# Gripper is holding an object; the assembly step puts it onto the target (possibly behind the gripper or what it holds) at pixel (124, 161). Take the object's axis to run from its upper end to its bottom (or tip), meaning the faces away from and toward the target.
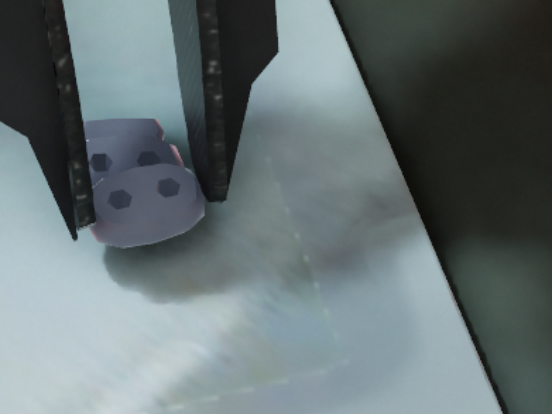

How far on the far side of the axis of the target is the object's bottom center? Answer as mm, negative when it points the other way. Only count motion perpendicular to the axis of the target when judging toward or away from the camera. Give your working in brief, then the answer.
Bottom at [144, 217], target at [124, 161]
Gap along the axis ≈ 2.8 mm
Pushed straight on, it lands at [144, 225]
Its miss has a component of 62.9 px towards the camera
Scale that way ≈ 4.58 px/mm
Offset = 62.9 / 4.58 = 13.7 mm
Final answer: -13.7

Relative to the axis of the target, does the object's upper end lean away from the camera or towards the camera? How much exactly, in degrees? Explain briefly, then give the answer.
Bottom at [144, 217]
10 mm back along its center line: [143, 184]
If it were straight, that would be at [146, 187]
The difference has a component of 3.3 px away from the camera
At about 4.77 px/mm, that's 3.3 / 4.77 = 0.7 mm
Its upper end leans asin(0.7 / 10) = 4° that way, so its bottom points towards the camera
Final answer: away, 4°

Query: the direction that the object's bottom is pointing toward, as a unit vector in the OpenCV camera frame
[-0.11, 0.47, 0.87]

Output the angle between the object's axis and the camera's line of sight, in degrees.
36°

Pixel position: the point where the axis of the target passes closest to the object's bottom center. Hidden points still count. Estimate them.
[124, 152]
